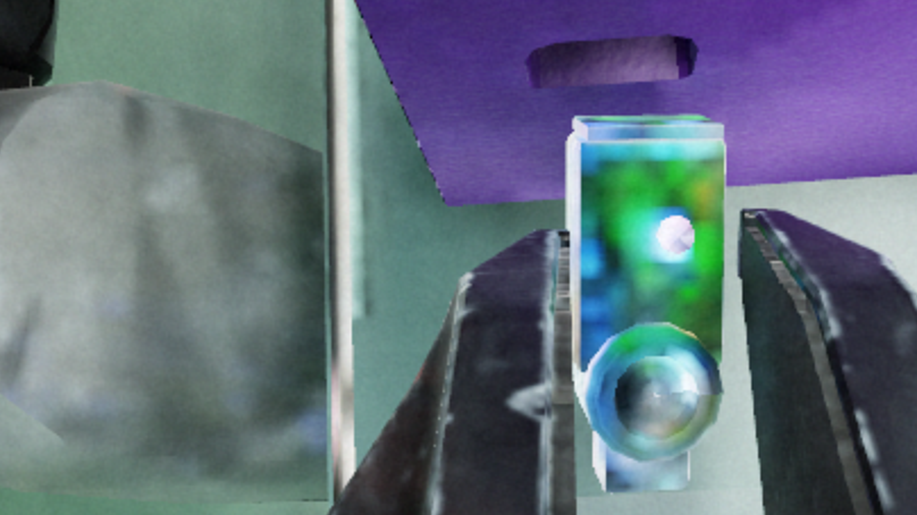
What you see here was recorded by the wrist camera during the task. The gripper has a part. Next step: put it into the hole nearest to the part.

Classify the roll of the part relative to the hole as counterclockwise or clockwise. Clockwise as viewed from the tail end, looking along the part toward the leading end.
clockwise

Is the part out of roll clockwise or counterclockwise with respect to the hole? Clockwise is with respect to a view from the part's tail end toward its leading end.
clockwise

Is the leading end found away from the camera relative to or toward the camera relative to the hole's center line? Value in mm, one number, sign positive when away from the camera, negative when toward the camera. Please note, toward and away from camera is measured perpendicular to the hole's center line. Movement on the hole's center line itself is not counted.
4.1

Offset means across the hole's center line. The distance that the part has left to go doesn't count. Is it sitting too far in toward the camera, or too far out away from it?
Too far out away from it

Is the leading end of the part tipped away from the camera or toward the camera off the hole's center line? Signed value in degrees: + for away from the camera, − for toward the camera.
-24

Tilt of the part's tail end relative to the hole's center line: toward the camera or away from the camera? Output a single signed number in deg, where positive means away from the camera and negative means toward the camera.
24

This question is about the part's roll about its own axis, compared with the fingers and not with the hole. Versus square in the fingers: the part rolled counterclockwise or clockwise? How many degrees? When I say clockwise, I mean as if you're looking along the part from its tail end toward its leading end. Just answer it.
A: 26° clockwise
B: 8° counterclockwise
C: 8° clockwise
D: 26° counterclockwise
C

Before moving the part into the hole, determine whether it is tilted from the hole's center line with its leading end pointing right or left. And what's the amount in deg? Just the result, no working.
5° right

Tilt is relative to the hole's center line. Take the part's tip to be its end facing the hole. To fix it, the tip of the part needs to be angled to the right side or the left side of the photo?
It needs to be angled to the left side.

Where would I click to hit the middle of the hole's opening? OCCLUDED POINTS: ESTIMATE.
(611, 62)

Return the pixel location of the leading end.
(646, 119)

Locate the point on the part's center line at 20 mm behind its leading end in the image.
(644, 345)

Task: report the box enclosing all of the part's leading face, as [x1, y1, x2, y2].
[568, 114, 729, 125]

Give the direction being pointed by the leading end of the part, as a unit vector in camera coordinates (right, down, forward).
[0.00, -1.00, -0.10]

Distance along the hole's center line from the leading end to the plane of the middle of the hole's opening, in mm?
4.0 mm

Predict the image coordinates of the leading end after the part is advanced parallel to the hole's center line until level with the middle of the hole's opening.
(642, 76)

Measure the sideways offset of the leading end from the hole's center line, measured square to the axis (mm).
4.8
